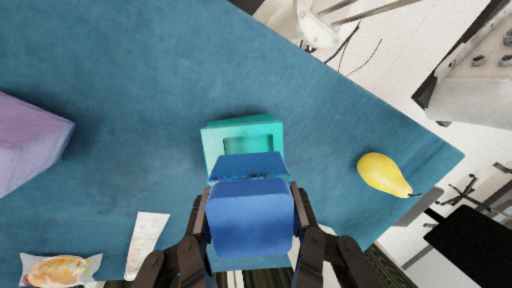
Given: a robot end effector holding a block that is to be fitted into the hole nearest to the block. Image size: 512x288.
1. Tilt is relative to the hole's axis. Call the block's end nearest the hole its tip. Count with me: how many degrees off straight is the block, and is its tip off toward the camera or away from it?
8 degrees, toward the camera.
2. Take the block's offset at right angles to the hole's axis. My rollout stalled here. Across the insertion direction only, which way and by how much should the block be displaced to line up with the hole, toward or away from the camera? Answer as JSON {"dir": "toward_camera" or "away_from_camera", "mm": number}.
{"dir": "toward_camera", "mm": 9.4}
